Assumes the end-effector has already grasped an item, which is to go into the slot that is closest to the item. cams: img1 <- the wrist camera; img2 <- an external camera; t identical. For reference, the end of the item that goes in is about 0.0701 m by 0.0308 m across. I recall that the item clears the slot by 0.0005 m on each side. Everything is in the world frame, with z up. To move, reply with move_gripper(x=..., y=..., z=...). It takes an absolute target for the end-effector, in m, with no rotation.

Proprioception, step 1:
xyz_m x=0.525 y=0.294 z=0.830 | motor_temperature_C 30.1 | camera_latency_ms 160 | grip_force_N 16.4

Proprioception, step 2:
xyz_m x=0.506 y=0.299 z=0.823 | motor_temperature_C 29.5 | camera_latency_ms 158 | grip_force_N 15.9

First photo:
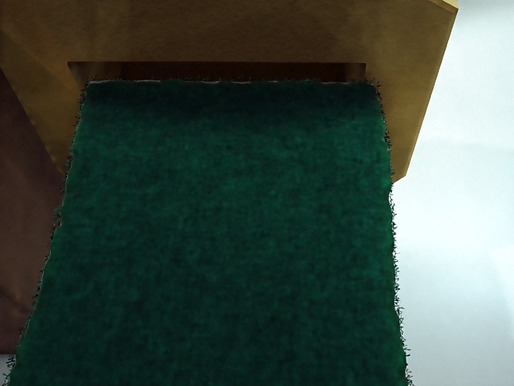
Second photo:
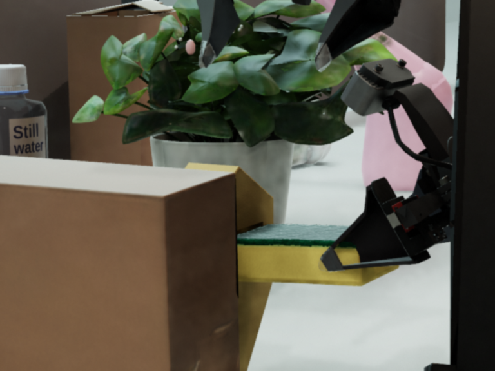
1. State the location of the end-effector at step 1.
x=0.525 y=0.294 z=0.830
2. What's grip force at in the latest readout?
15.9 N
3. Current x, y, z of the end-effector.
x=0.506 y=0.299 z=0.823
